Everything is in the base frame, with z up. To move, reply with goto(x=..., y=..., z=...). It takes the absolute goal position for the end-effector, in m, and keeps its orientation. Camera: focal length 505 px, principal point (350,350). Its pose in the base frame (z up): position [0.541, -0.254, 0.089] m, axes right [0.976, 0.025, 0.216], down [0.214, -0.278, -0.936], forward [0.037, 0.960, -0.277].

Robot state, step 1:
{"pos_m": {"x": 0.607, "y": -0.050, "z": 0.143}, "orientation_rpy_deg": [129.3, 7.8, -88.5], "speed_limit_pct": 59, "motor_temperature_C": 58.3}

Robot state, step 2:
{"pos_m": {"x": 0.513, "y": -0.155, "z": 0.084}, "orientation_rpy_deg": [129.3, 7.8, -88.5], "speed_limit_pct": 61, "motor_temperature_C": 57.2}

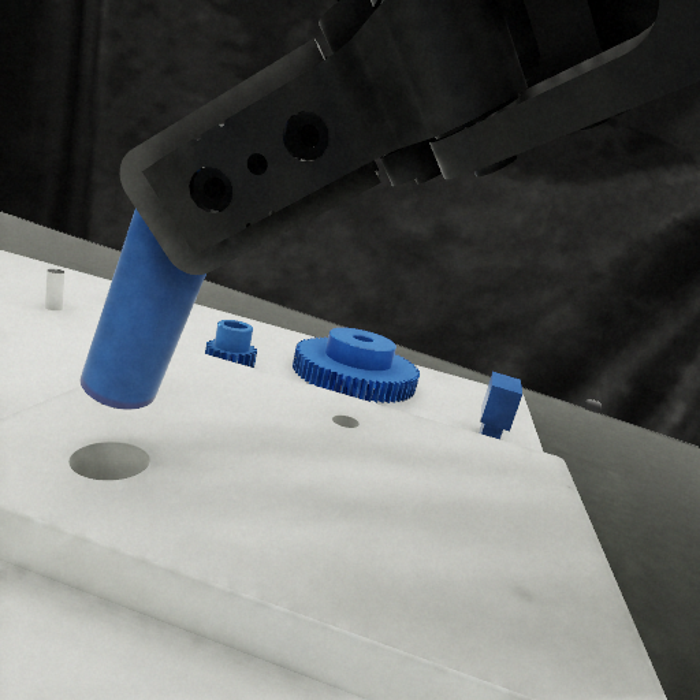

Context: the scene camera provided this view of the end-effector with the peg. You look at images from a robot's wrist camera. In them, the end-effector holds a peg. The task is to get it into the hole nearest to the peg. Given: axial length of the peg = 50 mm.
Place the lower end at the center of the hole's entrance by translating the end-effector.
goto(x=0.513, y=-0.155, z=0.066)
